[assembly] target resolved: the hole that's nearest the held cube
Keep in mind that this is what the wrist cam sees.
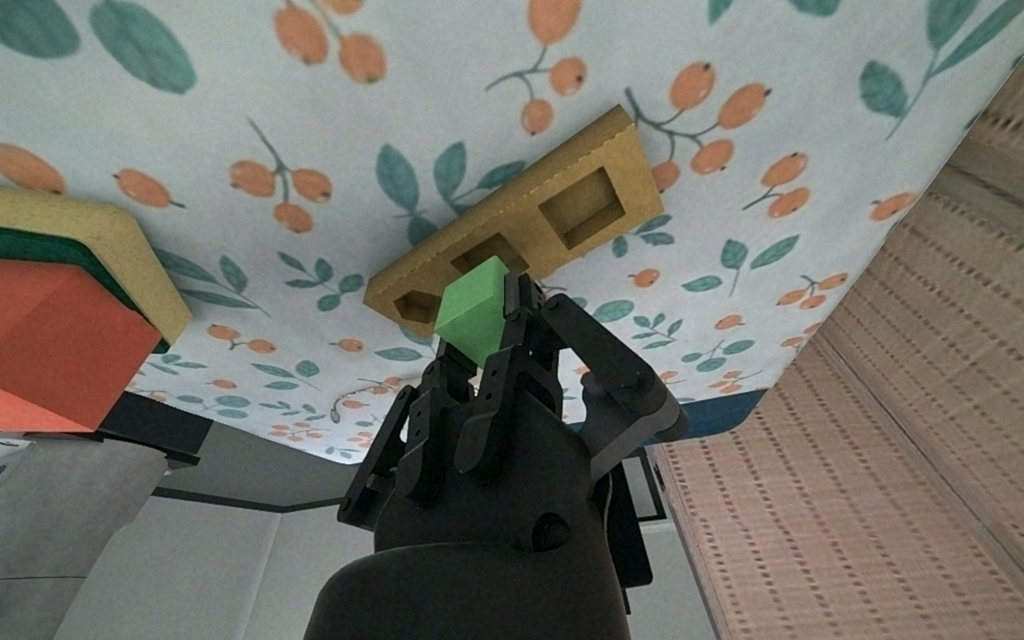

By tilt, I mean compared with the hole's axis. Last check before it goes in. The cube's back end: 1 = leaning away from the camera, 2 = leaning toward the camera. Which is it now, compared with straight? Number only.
2
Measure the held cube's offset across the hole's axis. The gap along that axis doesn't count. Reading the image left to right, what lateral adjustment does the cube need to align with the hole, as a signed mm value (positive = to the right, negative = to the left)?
+2.1 mm
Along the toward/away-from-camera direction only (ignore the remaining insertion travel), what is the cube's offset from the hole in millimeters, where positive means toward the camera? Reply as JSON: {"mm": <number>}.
{"mm": 2.8}
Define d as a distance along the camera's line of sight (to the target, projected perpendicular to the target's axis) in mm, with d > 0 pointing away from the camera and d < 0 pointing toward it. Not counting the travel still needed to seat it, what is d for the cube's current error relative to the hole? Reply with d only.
-2.8
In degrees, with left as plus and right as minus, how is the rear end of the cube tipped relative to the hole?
+4°
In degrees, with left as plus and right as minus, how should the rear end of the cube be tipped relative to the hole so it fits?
-4°
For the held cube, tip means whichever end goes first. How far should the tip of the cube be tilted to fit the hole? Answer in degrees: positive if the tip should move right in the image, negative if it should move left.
-4°
